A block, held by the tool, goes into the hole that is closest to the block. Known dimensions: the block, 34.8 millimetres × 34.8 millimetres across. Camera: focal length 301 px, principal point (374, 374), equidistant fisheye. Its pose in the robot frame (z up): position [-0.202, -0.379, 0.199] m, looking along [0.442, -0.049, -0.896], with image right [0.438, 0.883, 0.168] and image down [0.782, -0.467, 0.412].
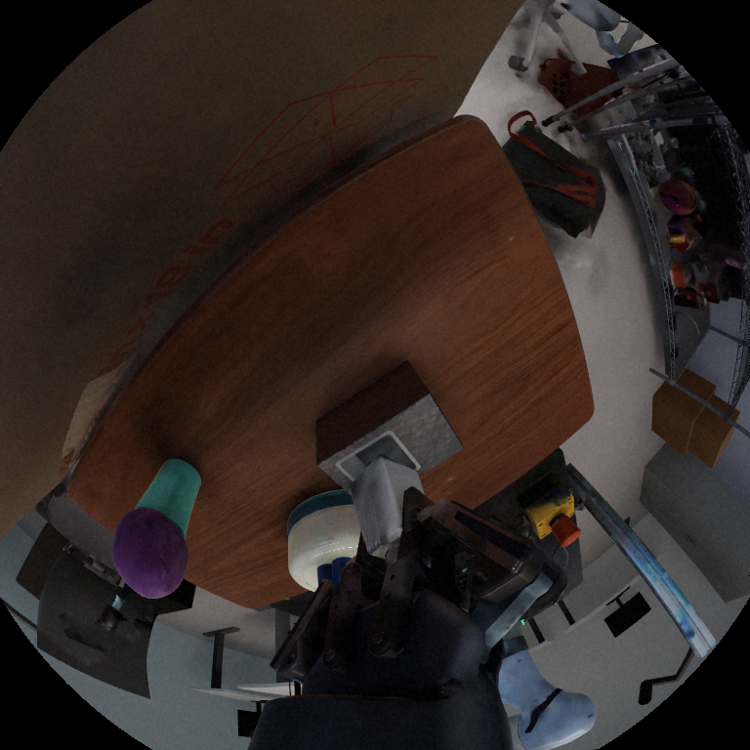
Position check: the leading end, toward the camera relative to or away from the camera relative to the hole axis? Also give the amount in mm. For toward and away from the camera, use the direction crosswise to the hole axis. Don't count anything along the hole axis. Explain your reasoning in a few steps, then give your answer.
Leading end at (383, 479), hole at (379, 466)
Gap along the axis ≈ 0.8 mm
Pushed straight in, it lands at (383, 478)
Its miss has a component of 12.3 px away from the camera
Scale that way ≈ 1.05 px/mm
Offset = 12.3 / 1.05 = 11.7 mm
Final answer: 11.7 mm away
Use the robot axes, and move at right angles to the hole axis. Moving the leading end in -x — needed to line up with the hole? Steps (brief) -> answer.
Move right ≈ -0.2 mm, along [0.25, 0.97, 0.00]
Move away from the camera ≈ -11.7 mm, along [0.97, -0.25, 0.00]
x: -0.2 × 0.25 + -11.7 × 0.97 = -11.4 mm
Final answer: yes
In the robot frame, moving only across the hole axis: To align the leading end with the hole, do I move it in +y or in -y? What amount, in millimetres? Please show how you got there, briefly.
Move right ≈ -0.2 mm, along [0.25, 0.97, 0.00]
Move away from the camera ≈ -11.7 mm, along [0.97, -0.25, 0.00]
y: -0.2 × 0.97 + -11.7 × -0.25 = 2.7 mm
Final answer: 2.7 mm +y
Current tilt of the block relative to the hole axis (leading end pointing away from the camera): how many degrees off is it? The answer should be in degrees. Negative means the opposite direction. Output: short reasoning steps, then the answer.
Leading end at (383, 479)
30 mm back along its center line: (393, 511)
If it were straight, that would be at (392, 512)
The difference has a component of 0.3 px toward the camera
At about 0.98 px/mm, that's 0.3 / 0.98 = 0.3 mm
Its back end leans asin(0.3 / 30) = 1° that way, so its leading end points away from the camera
Final answer: 1
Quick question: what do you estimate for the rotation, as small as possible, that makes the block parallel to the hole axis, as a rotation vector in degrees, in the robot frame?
[1, 0, 0]
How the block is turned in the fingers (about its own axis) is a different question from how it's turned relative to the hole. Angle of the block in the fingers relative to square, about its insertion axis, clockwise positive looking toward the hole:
-6°
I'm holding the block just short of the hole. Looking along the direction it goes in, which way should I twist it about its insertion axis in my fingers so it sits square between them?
Clockwise
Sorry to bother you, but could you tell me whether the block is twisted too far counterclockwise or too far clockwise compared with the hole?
Counterclockwise
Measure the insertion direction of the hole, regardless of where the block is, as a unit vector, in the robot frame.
[0.00, 0.00, -1.00]
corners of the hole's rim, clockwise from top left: (338, 464), (389, 433), (417, 467), (371, 494)
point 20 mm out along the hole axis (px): (385, 487)
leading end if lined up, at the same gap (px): (379, 467)
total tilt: 1°
